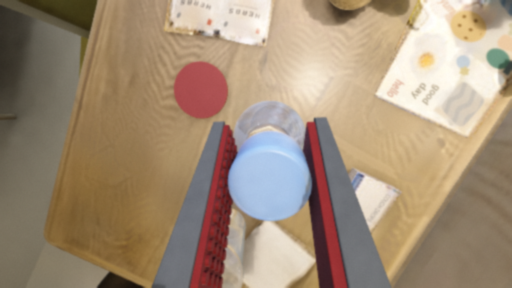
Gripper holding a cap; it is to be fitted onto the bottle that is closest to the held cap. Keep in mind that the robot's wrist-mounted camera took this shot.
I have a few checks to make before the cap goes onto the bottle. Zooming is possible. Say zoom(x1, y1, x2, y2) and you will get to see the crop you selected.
zoom(210, 110, 330, 230)
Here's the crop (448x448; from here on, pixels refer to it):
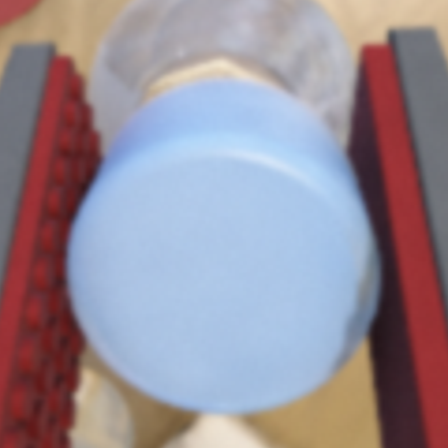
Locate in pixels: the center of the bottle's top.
(210, 160)
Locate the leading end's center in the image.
(225, 199)
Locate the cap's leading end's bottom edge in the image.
(224, 311)
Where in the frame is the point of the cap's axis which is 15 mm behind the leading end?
(221, 254)
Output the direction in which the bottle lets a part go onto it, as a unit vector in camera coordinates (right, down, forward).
[0.09, -0.16, 0.98]
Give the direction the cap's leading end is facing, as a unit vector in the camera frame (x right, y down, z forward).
[0.10, -0.29, 0.95]
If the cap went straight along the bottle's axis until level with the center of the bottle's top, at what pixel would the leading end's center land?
(227, 175)
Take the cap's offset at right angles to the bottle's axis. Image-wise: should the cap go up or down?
Up
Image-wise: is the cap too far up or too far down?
Too far down
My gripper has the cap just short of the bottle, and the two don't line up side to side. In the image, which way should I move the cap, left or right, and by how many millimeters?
Left, 2.5 mm
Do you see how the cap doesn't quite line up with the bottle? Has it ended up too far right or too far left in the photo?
It's ended up too far right.
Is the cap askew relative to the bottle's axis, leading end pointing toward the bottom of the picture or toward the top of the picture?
Up
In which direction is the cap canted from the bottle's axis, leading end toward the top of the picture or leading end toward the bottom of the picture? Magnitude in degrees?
8° up
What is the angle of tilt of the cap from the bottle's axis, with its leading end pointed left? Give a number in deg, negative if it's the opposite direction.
0
